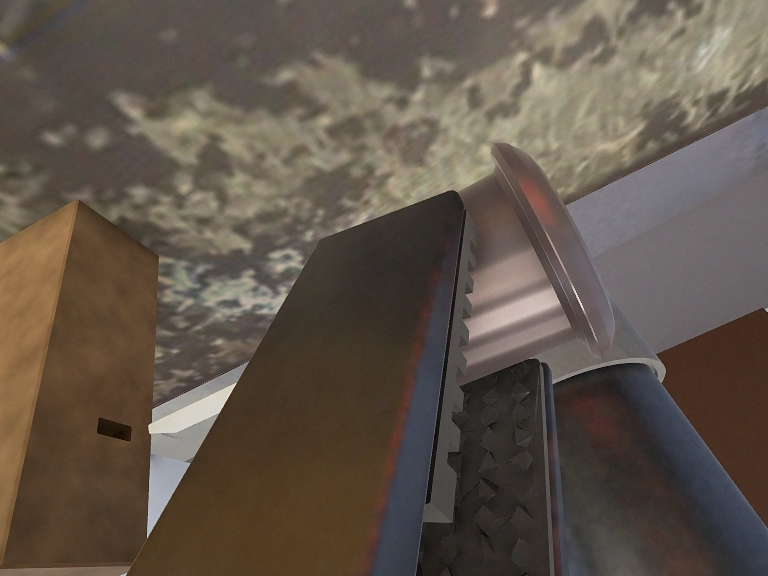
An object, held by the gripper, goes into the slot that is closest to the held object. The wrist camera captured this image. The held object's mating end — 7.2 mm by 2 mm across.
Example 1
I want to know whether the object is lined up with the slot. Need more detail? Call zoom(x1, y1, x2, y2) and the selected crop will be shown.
zoom(80, 336, 320, 576)
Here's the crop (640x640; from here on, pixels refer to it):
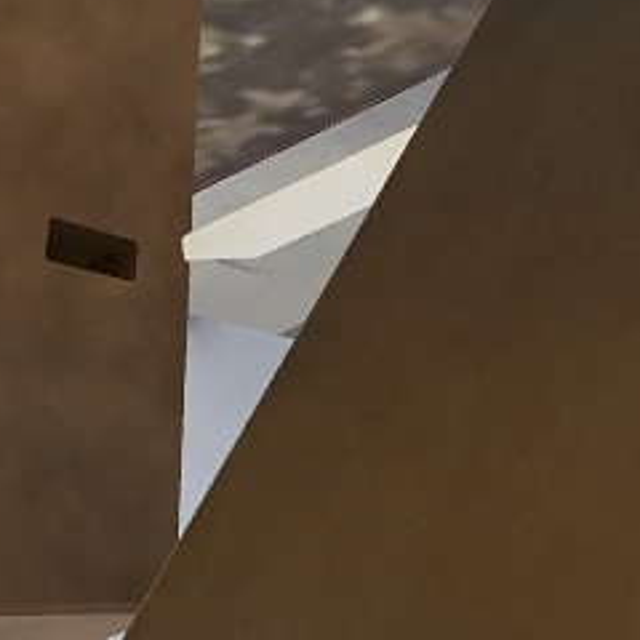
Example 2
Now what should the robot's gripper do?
Swing the object's tail end 9° to the far side, pivoting on its leading end. Turn it 12° clockwise, as seen from its tail end. Move the object 0.0043 m toward the top of the picture. Then slide it straight in.
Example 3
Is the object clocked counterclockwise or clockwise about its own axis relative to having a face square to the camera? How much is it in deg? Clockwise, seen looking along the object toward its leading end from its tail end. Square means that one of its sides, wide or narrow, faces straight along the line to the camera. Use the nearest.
clockwise, 20°
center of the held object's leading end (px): (219, 247)
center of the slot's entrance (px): (93, 250)
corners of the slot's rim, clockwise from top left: (49, 216), (138, 241), (135, 282), (44, 259)
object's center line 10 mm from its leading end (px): (307, 206)
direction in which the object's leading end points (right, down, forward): [-0.86, 0.43, 0.29]
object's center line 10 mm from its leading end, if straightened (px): (320, 201)
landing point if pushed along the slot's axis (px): (110, 298)
